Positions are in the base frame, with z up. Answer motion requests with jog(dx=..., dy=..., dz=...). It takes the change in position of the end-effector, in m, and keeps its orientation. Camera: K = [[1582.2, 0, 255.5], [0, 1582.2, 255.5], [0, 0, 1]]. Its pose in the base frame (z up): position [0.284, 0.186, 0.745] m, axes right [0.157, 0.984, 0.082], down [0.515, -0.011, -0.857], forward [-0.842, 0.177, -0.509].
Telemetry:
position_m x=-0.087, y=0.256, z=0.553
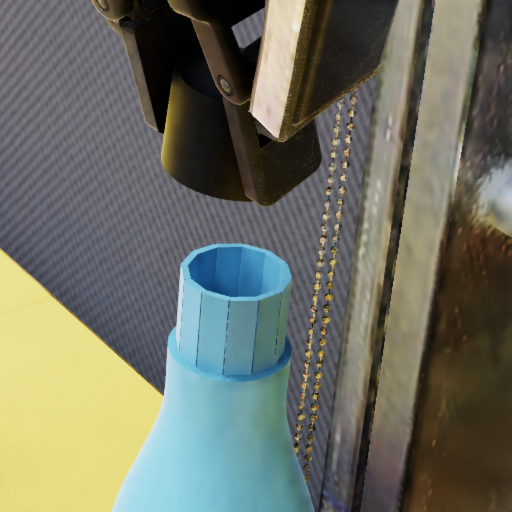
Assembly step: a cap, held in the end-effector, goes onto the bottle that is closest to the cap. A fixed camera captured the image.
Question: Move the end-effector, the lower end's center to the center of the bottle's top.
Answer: jog(dx=-0.008, dy=0.006, dz=-0.038)

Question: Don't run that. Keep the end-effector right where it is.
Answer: jog(dx=0.000, dy=0.000, dz=0.000)
